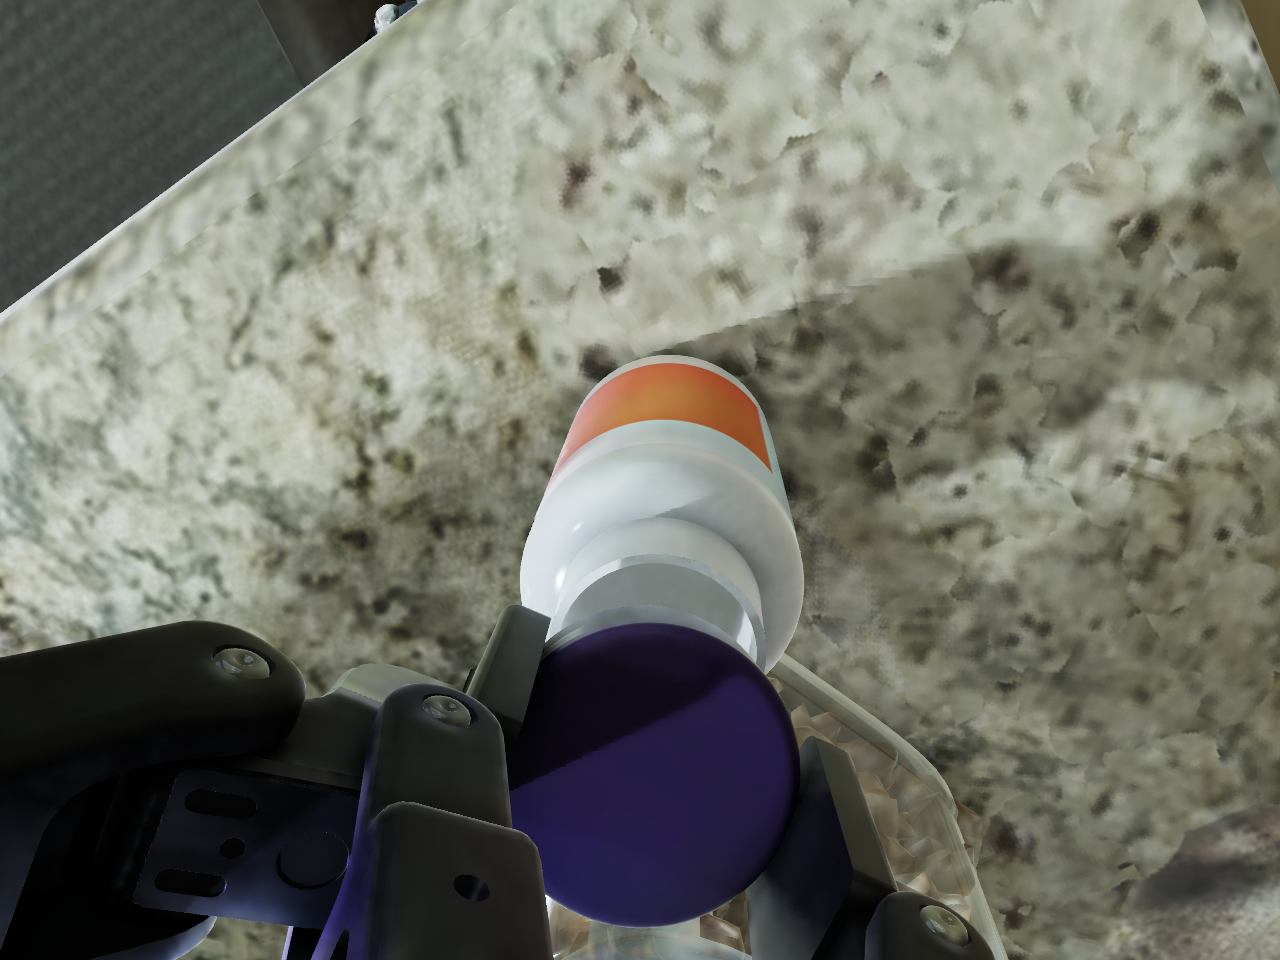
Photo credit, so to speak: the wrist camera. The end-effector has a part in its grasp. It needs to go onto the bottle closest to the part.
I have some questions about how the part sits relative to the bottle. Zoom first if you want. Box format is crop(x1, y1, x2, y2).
crop(370, 430, 880, 940)
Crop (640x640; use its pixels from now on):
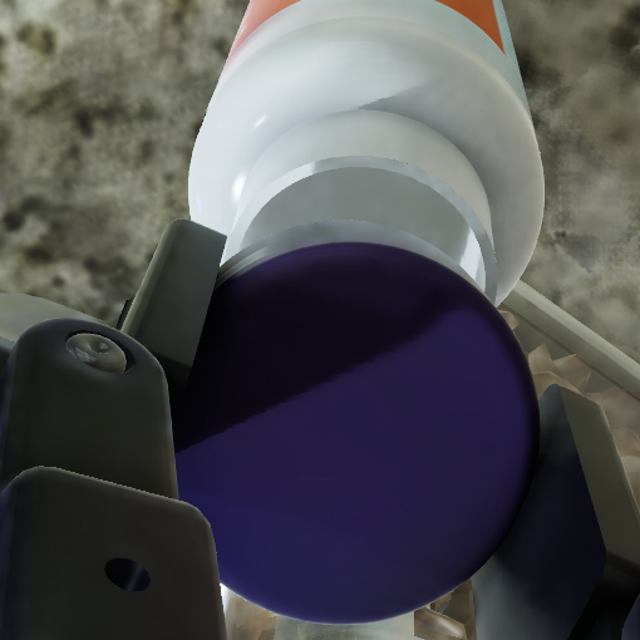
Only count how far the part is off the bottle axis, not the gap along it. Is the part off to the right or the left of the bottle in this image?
The left
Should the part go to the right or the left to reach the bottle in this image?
The right
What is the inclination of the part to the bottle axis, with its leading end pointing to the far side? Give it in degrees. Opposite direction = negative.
16.2
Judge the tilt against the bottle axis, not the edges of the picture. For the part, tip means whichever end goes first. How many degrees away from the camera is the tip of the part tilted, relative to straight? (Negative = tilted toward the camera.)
16.2°
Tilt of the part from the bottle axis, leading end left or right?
left
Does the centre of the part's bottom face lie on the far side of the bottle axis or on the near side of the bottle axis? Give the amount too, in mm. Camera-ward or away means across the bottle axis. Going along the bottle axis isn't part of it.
far side, 5.0 mm
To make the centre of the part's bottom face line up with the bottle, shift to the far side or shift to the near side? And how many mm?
near side, 5.0 mm
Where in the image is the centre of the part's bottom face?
(338, 393)
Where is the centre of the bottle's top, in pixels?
(359, 281)
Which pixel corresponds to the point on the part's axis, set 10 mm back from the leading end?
(345, 424)
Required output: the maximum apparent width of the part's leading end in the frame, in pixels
356 px
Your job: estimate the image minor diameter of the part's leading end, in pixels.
342 px
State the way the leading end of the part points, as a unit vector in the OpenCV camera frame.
[-0.08, -0.07, 0.99]
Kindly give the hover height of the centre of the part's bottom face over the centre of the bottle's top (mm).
17.0 mm
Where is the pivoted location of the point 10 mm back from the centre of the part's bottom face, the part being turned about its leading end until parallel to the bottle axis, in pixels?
(333, 448)
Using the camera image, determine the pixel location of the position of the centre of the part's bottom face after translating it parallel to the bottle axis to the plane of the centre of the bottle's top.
(345, 315)
